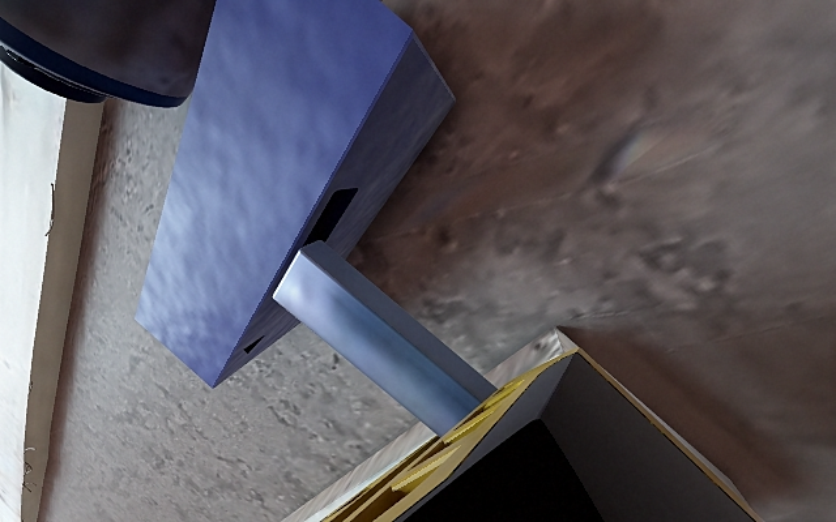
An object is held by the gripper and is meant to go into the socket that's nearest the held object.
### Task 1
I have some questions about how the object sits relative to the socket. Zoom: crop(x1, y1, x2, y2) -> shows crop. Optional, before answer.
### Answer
crop(60, 52, 530, 522)
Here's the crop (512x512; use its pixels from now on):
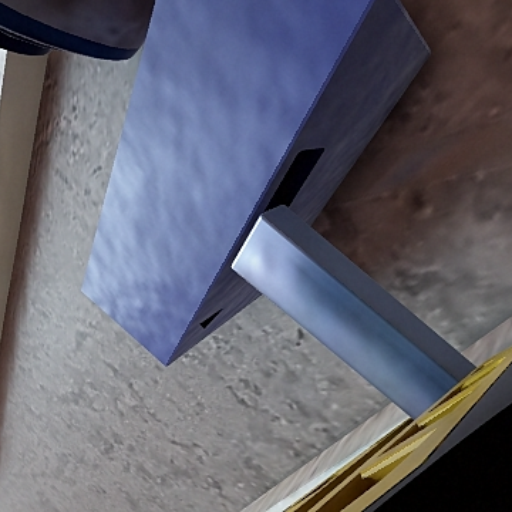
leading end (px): [255, 234]
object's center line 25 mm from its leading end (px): [344, 309]
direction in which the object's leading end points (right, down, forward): [-0.76, -0.65, -0.02]
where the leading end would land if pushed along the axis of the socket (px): [240, 221]
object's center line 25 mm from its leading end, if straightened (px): [343, 311]
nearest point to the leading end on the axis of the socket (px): [306, 194]
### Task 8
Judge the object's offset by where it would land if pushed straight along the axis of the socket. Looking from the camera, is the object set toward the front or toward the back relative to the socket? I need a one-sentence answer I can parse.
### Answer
It is set toward the front.
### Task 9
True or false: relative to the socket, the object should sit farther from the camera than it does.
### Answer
True
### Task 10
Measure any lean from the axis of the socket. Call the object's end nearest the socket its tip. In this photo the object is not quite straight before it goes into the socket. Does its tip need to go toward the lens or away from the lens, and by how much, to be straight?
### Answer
Away from the lens, 2°
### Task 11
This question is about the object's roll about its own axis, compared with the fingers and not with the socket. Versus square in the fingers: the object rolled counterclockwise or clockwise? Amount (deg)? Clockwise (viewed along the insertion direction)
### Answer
1 deg counterclockwise
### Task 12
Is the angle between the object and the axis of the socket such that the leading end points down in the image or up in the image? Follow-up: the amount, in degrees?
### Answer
1 deg down
